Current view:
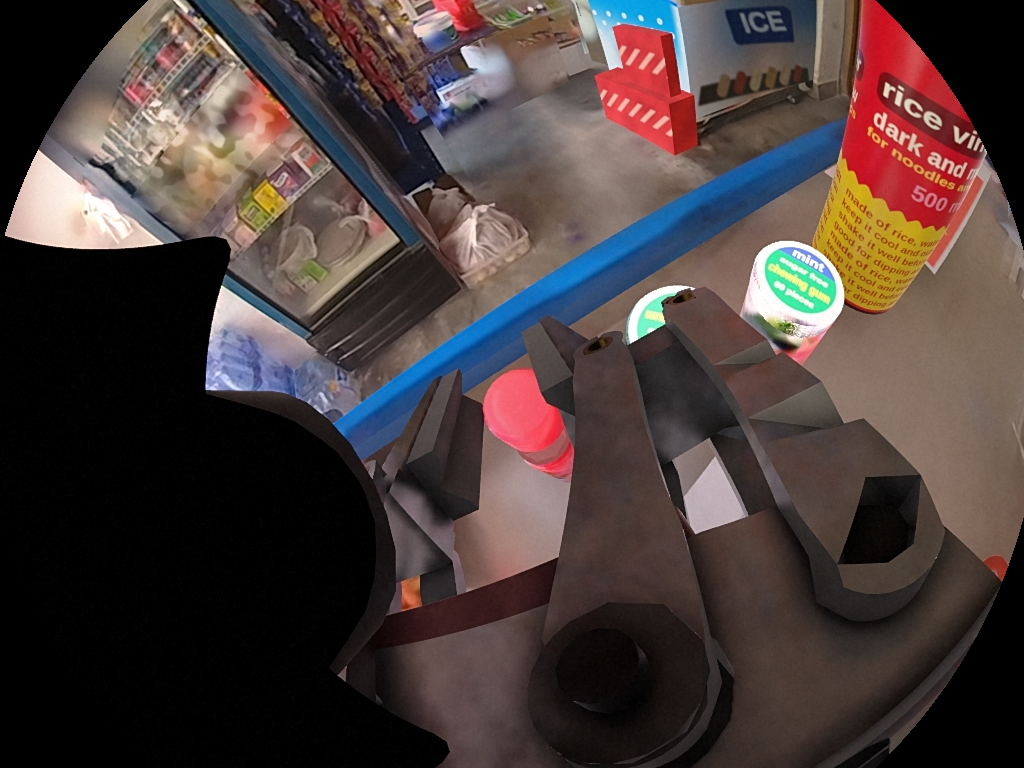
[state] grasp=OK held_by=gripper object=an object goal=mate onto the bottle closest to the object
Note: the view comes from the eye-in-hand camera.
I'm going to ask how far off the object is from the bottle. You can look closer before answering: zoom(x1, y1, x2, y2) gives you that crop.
zoom(460, 380, 580, 500)
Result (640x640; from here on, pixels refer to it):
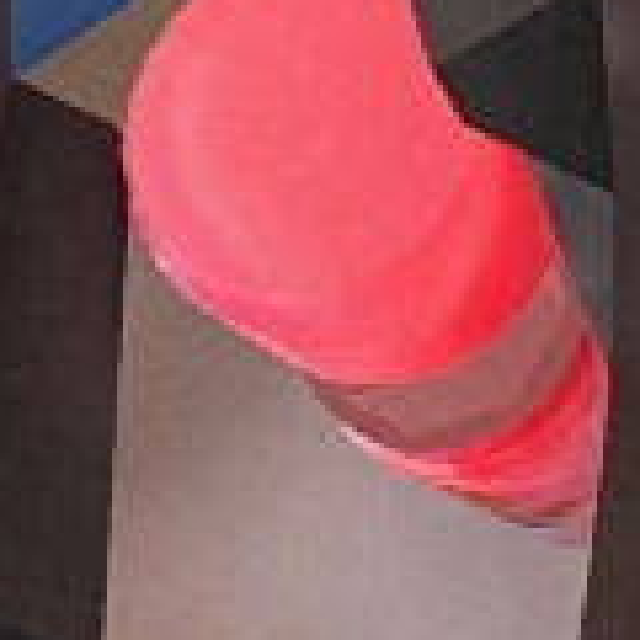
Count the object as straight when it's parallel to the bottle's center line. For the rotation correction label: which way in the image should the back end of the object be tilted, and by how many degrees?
Left, 2°
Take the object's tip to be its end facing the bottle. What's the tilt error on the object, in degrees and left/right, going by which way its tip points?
2° left
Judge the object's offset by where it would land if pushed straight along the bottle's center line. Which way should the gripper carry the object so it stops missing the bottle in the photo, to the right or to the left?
It should carry it to the left.
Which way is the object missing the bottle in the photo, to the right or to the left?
It's missing it to the right.
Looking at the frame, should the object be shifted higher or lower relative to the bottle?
Lower
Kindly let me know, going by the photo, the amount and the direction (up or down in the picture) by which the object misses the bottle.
Up, 2.7 mm
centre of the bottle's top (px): (367, 246)
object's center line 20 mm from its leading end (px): (298, 111)
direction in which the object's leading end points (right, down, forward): [0.33, 0.37, 0.87]
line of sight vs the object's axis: 24°
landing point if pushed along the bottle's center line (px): (395, 210)
